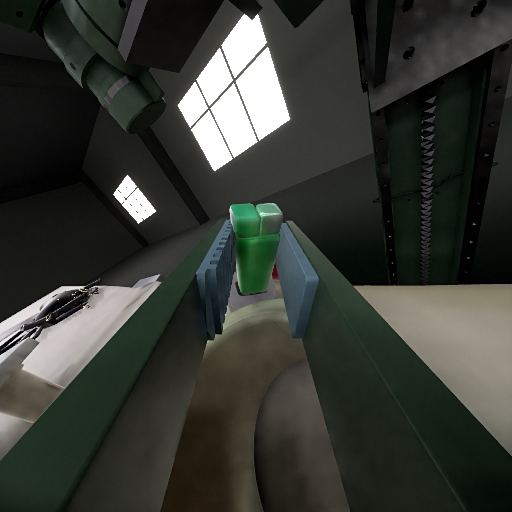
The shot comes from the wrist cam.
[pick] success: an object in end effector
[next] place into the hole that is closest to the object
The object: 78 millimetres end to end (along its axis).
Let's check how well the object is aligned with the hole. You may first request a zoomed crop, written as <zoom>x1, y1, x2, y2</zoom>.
<zoom>190, 220, 320, 350</zoom>
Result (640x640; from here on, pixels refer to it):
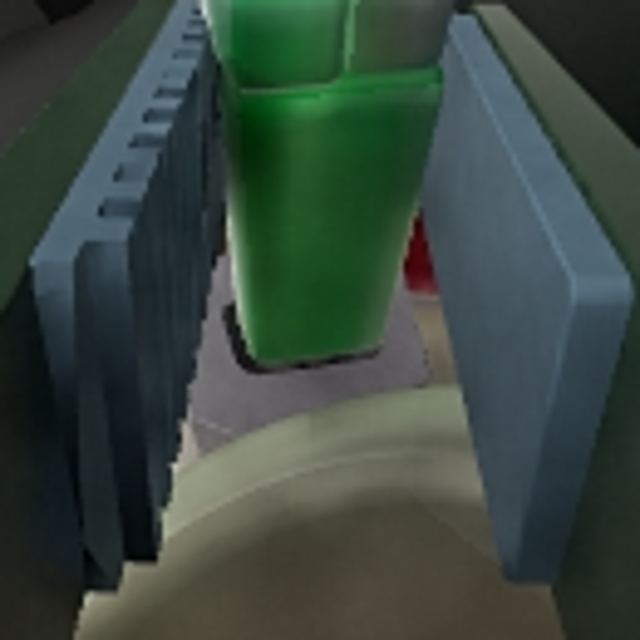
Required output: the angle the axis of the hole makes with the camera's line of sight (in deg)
23°
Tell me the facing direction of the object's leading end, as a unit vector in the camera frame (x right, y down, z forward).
[-0.06, 0.56, 0.83]
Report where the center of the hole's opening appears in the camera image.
[301, 330]
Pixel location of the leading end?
[309, 333]
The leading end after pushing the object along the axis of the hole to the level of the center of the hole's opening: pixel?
[308, 341]
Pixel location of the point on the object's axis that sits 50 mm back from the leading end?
[328, 152]
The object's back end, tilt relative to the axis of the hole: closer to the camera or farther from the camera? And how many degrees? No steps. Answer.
0°
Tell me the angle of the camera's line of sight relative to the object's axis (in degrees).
23°
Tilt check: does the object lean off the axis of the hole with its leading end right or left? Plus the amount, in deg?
Left, 1°
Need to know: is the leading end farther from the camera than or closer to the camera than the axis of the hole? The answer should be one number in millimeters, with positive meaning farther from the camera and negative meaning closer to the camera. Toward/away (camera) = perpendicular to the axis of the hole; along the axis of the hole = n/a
-2
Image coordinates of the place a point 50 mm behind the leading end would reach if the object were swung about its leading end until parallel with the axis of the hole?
[322, 153]
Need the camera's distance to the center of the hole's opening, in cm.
13.4 cm
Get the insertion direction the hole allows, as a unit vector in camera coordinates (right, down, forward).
[-0.04, 0.56, 0.83]
